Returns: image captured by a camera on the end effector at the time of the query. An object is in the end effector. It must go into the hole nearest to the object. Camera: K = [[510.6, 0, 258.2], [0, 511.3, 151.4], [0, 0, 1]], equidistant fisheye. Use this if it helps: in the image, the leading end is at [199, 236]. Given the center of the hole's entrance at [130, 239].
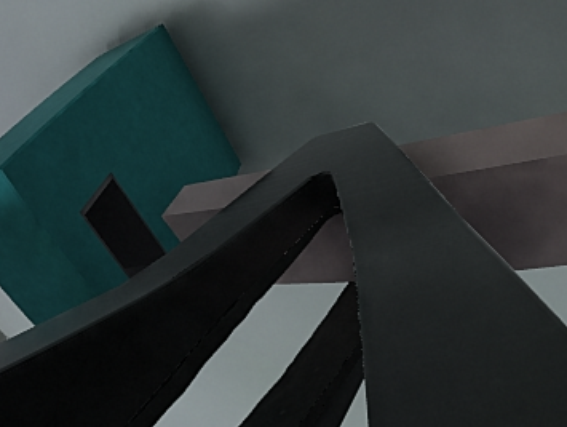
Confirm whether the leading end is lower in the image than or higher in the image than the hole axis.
lower
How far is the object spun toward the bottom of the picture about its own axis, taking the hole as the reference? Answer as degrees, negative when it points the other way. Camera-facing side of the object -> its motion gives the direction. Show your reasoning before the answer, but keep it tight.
Across its leading end, its midline runs from [172, 200] to [224, 268]
Matched to the hole, that would run from [173, 199] to [223, 270]
So it's rolled about 2° toward the bottom of the picture
Answer: 2
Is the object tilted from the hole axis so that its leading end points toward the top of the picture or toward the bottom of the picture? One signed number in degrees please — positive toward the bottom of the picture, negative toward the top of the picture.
-6
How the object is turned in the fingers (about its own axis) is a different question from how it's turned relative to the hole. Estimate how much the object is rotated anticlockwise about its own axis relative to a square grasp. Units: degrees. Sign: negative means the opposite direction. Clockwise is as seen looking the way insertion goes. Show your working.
Across its leading end, its midline runs from [172, 200] to [224, 268]
Square in the fingers, that would run from [173, 199] to [223, 269]
So it's rolled about 1° anticlockwise
Answer: 1
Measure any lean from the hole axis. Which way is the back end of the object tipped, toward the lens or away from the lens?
Toward the lens
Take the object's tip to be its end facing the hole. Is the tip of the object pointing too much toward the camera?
No
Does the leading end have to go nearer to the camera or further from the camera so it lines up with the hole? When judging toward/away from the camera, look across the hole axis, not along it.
nearer
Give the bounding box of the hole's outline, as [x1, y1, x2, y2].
[84, 177, 169, 300]
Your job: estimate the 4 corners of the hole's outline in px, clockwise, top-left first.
[112, 177], [169, 259], [149, 300], [84, 215]
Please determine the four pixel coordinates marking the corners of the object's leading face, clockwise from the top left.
[184, 185], [233, 253], [214, 284], [160, 216]
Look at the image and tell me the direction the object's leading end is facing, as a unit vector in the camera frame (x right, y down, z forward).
[-0.78, 0.17, 0.61]
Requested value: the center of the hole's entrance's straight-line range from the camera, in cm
10.5 cm
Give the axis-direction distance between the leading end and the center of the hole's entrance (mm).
12.1 mm
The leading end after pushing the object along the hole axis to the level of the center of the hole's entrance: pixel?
[153, 246]
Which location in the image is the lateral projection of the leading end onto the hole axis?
[177, 228]
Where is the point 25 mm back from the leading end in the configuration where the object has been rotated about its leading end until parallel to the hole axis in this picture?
[313, 208]
